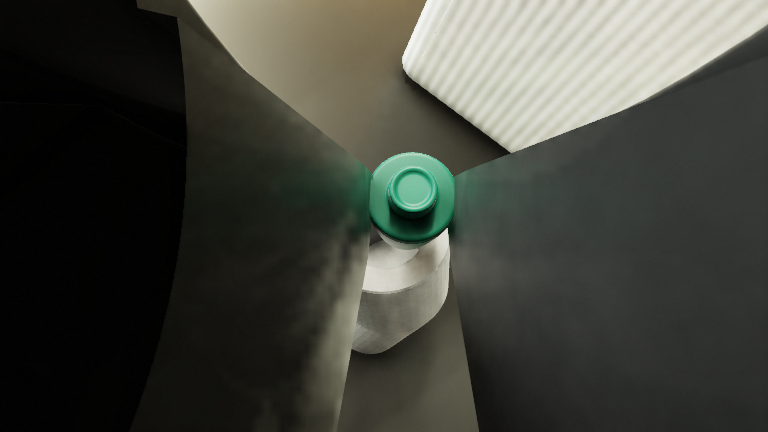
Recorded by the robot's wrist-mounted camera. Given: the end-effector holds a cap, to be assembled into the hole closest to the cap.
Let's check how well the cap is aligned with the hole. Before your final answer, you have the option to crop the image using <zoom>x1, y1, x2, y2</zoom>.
<zoom>280, 60, 570, 350</zoom>
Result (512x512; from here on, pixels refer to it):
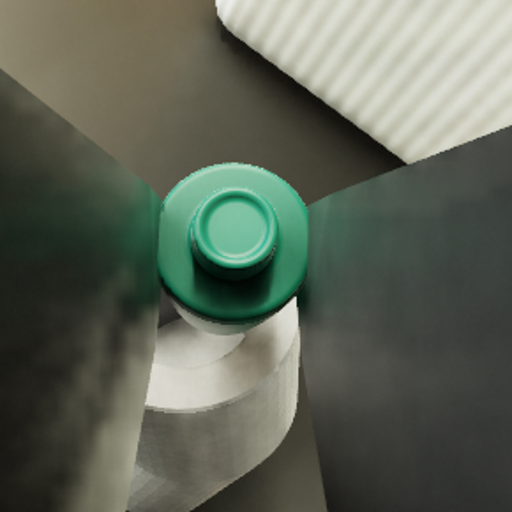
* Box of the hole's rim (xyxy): [118, 254, 254, 367]
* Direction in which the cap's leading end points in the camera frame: [0.02, 0.21, 0.98]
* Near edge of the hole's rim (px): (191, 367)
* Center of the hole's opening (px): (185, 308)
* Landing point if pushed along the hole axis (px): (226, 308)
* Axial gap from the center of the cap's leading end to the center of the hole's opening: 7 mm

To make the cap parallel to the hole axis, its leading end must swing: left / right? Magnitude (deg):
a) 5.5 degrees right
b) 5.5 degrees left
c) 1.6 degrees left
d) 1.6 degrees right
d

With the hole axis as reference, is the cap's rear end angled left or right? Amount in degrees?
Right, 1.6 degrees

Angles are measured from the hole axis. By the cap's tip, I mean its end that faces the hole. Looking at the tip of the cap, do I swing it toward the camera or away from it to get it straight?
Toward
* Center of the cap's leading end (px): (224, 279)
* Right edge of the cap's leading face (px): (281, 272)
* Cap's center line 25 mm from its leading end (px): (230, 234)
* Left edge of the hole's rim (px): (117, 316)

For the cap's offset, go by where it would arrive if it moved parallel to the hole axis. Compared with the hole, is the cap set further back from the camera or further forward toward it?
Further forward

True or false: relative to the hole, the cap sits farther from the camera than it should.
False
